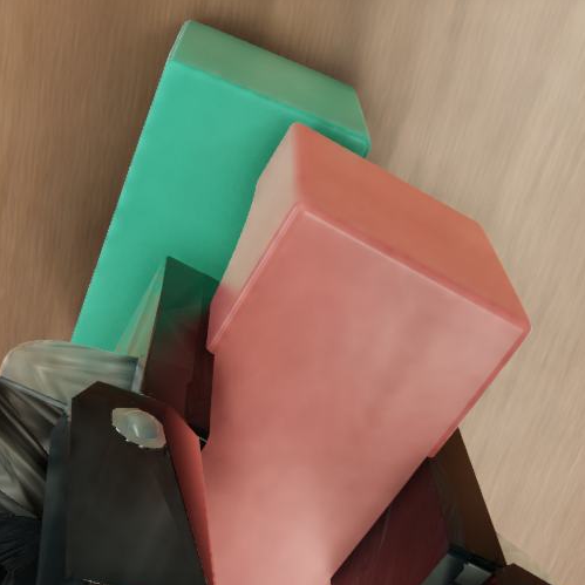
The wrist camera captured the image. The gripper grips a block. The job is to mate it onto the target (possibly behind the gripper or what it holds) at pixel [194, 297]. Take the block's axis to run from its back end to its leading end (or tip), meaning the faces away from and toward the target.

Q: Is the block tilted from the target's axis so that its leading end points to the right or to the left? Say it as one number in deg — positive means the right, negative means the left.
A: 0

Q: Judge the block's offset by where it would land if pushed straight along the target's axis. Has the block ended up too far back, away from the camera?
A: Yes

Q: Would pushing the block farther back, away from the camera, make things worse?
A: Yes

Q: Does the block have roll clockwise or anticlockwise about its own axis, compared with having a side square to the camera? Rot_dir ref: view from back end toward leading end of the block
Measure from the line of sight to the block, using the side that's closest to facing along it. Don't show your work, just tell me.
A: Clockwise

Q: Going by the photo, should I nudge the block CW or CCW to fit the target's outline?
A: Nudge it 8° CCW.

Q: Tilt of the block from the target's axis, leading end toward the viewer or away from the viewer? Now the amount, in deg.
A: 0°
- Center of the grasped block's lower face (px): (276, 348)
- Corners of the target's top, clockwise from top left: (163, 57), (376, 142), (218, 484), (38, 430)
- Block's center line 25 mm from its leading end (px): (277, 455)
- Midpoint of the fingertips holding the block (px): (274, 380)
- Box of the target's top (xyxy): [38, 57, 376, 484]
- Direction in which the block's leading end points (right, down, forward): [-0.02, -0.48, 0.87]
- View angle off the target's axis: 27°

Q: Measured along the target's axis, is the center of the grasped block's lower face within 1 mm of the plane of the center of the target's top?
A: No
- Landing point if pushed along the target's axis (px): (276, 337)
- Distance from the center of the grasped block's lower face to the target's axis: 13.2 mm
